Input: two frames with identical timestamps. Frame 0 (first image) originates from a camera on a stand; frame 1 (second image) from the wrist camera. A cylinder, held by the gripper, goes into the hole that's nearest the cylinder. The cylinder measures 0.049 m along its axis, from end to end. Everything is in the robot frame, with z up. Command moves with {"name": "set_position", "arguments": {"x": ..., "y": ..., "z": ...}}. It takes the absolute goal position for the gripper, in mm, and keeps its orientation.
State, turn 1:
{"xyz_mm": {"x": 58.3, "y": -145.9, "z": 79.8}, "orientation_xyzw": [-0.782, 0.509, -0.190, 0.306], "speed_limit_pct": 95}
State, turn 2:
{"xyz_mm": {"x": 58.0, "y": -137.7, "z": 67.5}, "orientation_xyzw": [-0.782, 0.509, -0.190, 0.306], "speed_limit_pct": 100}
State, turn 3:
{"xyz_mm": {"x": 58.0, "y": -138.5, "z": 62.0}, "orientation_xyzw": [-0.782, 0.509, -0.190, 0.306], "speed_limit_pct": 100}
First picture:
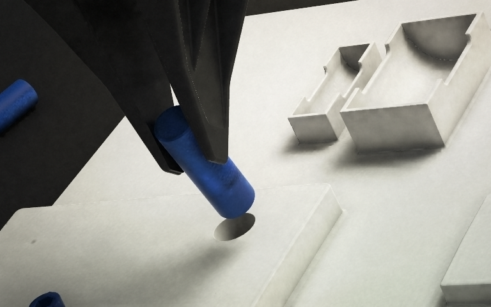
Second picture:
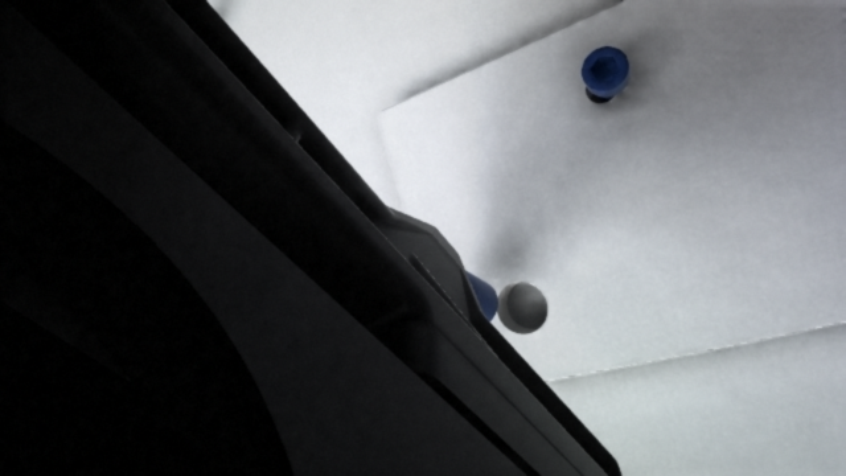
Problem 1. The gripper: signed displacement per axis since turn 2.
{"x": 0.0, "y": -0.8, "z": -5.5}
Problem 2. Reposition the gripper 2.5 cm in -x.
{"name": "set_position", "arguments": {"x": 33.0, "y": -138.5, "z": 62.0}}
